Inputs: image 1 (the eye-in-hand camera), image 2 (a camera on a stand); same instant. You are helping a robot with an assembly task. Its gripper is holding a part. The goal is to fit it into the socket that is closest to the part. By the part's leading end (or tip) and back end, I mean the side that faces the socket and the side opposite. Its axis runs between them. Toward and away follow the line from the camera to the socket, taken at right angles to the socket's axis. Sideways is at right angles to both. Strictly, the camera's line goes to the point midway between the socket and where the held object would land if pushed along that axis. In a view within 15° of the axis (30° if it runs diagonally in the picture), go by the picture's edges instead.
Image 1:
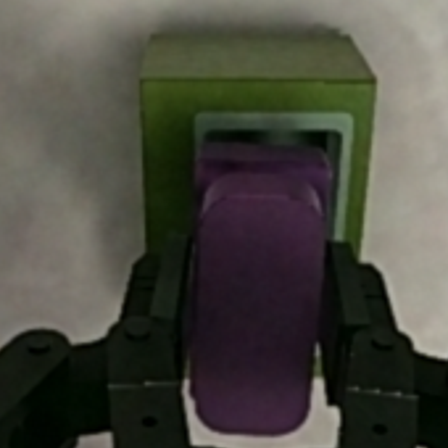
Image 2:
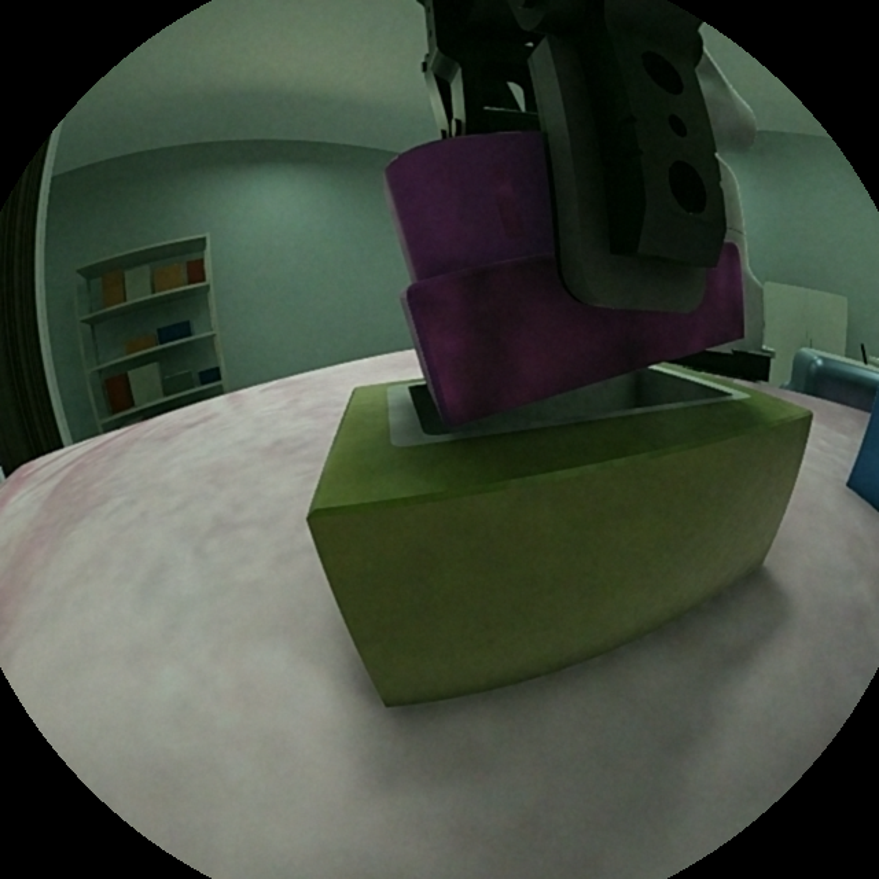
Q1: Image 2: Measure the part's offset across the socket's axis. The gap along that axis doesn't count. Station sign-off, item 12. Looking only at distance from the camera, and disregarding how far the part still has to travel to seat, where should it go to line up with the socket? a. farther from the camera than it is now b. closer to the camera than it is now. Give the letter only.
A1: a
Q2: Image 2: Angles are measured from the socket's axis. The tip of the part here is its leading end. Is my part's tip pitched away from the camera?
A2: Yes.
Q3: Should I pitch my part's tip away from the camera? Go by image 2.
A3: No.
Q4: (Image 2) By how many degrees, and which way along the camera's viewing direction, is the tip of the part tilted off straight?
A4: 8.6° away from the camera
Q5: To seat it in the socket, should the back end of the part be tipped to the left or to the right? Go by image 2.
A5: right
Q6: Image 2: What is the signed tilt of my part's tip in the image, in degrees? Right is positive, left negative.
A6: 7.6°
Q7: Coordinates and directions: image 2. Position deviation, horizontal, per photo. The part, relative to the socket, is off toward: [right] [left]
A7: Right
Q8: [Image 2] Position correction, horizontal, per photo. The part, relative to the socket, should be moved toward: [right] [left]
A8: Left
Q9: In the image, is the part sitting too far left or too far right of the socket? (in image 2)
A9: Right
